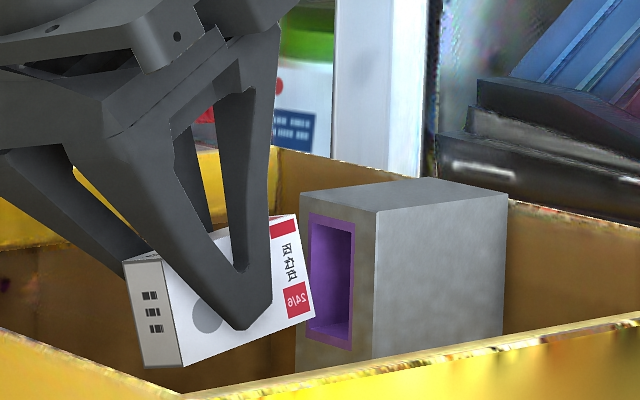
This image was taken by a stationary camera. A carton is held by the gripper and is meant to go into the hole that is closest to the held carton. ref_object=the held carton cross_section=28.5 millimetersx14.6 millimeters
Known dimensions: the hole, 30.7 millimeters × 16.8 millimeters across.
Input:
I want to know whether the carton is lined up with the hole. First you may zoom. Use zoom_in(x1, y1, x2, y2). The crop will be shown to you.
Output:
zoom_in(40, 60, 380, 400)
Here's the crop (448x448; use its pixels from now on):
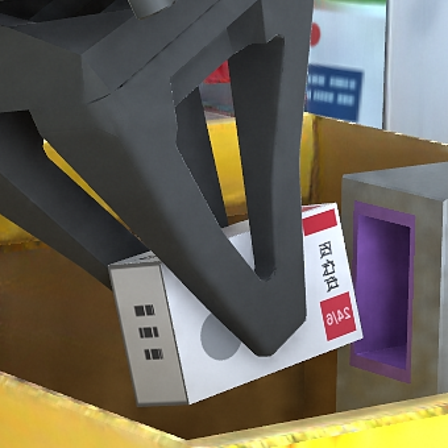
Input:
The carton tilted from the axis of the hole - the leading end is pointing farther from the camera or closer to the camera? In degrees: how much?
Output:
Farther, 8°
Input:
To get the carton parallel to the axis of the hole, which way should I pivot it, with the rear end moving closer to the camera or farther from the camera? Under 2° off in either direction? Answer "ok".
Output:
Farther
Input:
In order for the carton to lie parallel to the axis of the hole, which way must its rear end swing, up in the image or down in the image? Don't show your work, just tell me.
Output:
Up
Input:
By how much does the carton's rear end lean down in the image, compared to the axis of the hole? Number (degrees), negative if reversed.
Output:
7
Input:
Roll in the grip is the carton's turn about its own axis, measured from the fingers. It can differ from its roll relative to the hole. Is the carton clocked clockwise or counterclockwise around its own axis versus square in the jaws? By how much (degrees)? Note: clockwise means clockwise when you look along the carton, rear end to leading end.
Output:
Counterclockwise, 1°
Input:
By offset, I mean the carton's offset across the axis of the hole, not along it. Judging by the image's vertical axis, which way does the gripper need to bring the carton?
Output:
Down
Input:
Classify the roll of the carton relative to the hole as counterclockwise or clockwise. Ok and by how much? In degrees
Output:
Counterclockwise, 12°
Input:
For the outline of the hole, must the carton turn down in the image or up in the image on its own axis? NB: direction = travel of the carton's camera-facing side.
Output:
Down
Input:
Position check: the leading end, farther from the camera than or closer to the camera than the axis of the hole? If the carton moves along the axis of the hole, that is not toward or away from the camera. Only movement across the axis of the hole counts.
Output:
Closer
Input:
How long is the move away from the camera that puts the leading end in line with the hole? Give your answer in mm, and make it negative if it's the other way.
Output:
4
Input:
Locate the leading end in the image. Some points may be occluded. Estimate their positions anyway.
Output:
(326, 271)
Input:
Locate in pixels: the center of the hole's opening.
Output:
(382, 291)
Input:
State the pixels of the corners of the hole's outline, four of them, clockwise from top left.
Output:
(358, 213), (410, 227), (406, 370), (354, 354)
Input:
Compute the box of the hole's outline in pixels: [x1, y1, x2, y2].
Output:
[354, 213, 410, 370]
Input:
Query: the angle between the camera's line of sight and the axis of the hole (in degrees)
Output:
50°
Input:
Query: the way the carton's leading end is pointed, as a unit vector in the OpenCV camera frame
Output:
[0.63, -0.21, 0.75]
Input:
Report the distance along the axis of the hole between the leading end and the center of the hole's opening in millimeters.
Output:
17 mm
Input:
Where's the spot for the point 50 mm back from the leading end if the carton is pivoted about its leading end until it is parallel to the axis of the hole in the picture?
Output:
(130, 301)
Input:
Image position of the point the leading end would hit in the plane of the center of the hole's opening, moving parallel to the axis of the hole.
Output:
(390, 261)
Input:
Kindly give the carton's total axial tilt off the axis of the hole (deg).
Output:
11°
